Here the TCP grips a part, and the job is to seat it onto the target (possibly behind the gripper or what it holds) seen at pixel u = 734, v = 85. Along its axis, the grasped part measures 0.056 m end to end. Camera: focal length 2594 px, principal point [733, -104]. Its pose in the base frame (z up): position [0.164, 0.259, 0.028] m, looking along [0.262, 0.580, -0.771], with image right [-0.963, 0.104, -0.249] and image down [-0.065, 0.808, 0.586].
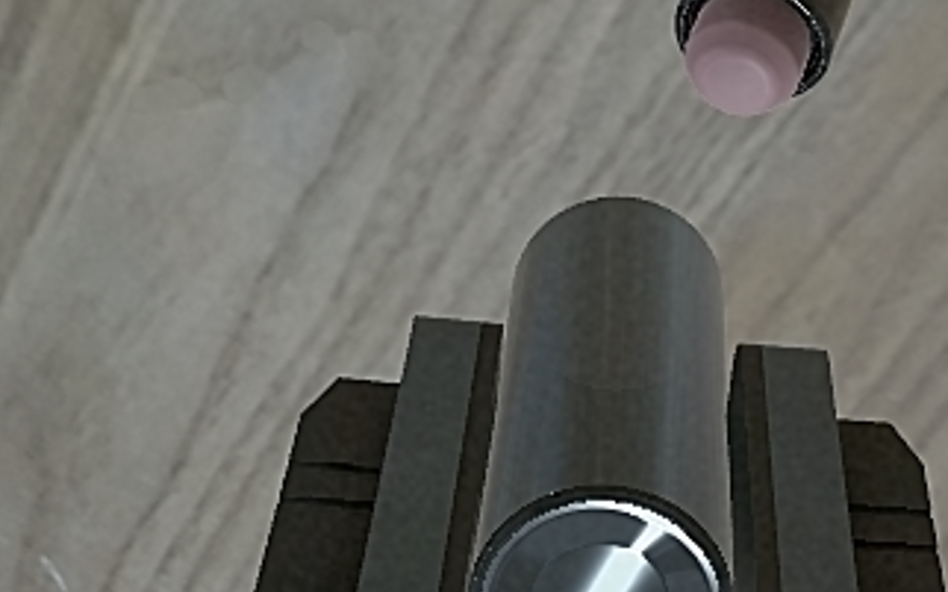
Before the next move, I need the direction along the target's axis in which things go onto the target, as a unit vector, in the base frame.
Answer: [0.00, 0.00, -1.00]
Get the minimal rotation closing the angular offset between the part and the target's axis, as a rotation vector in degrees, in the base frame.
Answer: [-22, 17, 0]
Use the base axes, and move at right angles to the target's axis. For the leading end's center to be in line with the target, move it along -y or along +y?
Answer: -y
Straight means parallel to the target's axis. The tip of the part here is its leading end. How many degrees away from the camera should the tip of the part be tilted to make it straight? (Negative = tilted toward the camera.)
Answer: -28°
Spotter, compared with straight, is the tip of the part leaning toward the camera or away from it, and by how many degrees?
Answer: Away from the camera, 28°
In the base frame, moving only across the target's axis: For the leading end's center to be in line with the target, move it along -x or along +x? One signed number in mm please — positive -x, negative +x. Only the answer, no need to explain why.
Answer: 3.6
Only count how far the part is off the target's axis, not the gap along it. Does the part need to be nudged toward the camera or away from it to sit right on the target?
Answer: Toward it
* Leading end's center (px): [617, 295]
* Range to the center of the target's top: 25.0 cm
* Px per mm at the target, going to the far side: 7.6
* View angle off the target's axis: 43°
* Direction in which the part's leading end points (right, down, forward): [-0.02, -0.23, 0.97]
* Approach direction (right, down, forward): [0.25, -0.59, 0.77]
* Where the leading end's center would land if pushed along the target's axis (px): [699, 92]
